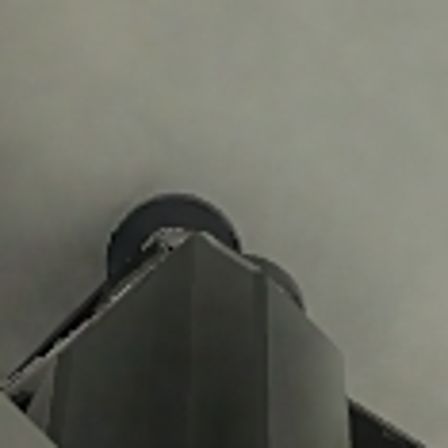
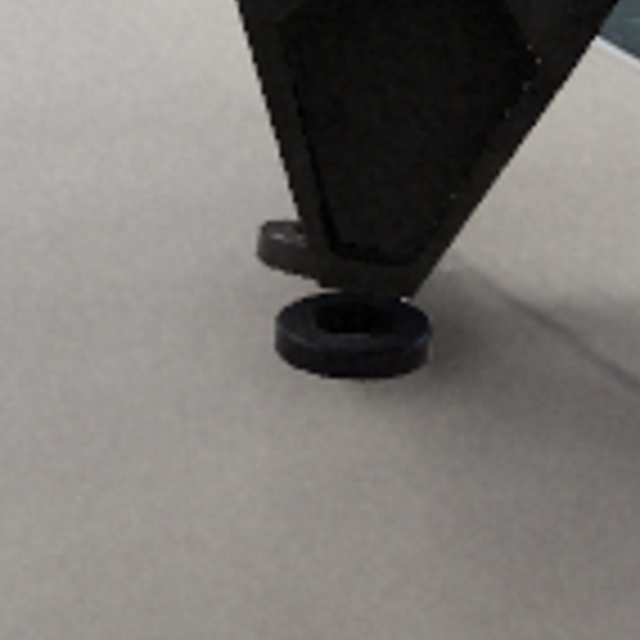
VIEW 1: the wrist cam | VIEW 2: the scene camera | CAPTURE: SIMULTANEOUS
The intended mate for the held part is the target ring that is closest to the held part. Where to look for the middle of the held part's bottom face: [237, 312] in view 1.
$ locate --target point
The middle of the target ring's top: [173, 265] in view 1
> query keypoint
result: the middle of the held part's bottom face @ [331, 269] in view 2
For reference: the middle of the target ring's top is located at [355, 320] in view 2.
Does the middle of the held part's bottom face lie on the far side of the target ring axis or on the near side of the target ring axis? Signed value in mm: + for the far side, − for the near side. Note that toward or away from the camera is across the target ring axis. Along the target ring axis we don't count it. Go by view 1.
+1.5

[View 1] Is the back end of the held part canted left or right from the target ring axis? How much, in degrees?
7 degrees right

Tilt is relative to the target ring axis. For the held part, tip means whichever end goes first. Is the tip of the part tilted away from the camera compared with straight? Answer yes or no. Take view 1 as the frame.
no
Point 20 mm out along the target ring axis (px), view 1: [142, 350]
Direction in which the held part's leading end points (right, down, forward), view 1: [0.07, -0.30, 0.95]
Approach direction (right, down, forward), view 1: [0.13, -0.09, 0.99]
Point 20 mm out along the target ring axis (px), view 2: [378, 9]
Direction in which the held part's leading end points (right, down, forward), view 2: [-0.19, 0.97, 0.11]
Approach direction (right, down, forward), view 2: [-0.14, 0.93, 0.33]
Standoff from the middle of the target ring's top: 1.2 mm
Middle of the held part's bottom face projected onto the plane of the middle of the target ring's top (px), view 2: [330, 286]
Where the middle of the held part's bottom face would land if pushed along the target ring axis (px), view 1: [238, 308]
